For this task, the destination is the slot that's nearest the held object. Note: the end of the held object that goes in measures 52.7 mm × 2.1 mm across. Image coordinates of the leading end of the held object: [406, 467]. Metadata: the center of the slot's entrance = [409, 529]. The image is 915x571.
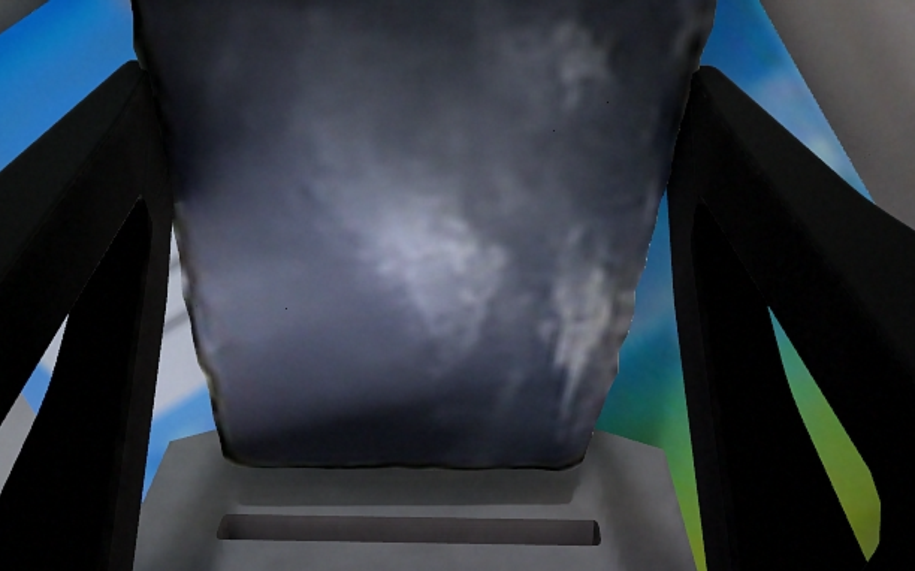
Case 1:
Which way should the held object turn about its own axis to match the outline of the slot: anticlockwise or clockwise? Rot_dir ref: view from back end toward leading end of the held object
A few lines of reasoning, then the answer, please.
Across its leading end, its midline runs from [232, 467] to [578, 467]
Matched to the slot, that would run from [233, 460] to [579, 474]
So it's rolled about 3° anticlockwise
So: clockwise
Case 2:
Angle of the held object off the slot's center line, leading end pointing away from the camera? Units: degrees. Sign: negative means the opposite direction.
21
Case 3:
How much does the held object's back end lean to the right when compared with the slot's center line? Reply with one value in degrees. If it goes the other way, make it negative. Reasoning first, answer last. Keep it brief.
Leading end at [406, 467]
50 mm back along its center line: [409, 208]
If it were straight, that would be at [403, 134]
The difference has a component of 5.1 px to the right
At about 8.32 px/mm, that's 5.1 / 8.32 = 0.6 mm
Its back end leans asin(0.6 / 50) = 1° that way, so its leading end points to the left
So: 1
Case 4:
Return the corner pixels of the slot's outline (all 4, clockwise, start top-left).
[222, 513], [598, 520], [602, 546], [214, 539]
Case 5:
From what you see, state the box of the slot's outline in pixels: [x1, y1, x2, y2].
[214, 513, 602, 546]
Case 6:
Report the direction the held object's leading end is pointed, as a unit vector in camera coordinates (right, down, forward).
[-0.03, 0.69, 0.72]
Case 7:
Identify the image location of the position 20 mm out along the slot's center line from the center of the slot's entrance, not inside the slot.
[408, 414]
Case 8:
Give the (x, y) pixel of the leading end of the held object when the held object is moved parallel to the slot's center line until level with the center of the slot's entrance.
[407, 531]
